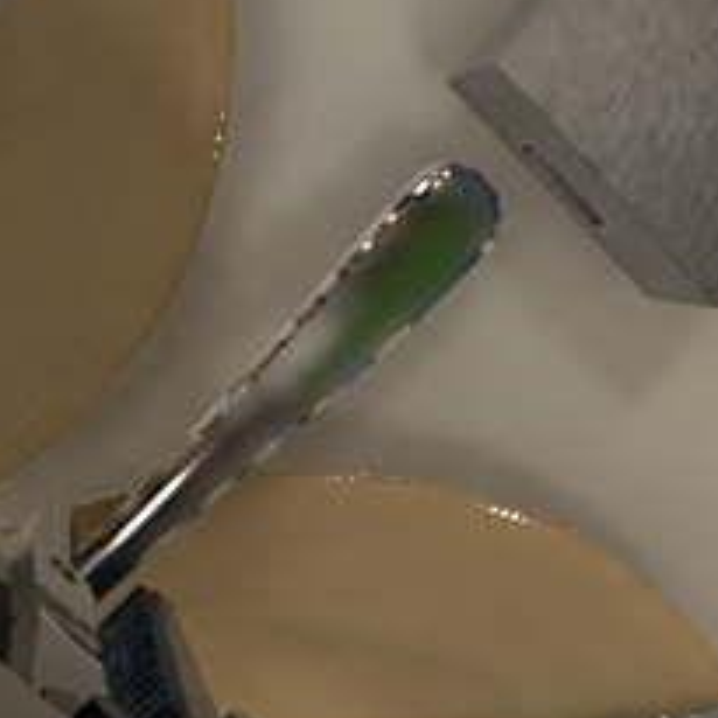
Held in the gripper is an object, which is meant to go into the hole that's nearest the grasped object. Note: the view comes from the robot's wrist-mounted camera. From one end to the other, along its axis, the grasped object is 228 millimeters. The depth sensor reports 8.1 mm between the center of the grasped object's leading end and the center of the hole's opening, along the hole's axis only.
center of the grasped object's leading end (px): (483, 180)
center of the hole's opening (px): (563, 186)
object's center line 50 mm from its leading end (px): (285, 386)
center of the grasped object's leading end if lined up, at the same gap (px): (534, 219)
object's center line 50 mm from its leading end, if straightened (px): (288, 388)
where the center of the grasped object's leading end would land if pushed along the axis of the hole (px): (512, 147)
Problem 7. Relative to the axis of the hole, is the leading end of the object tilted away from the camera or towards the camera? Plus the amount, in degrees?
away, 1 degree
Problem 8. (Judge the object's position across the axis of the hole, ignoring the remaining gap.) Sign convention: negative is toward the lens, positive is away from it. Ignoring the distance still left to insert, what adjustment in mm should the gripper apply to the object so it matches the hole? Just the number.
-4
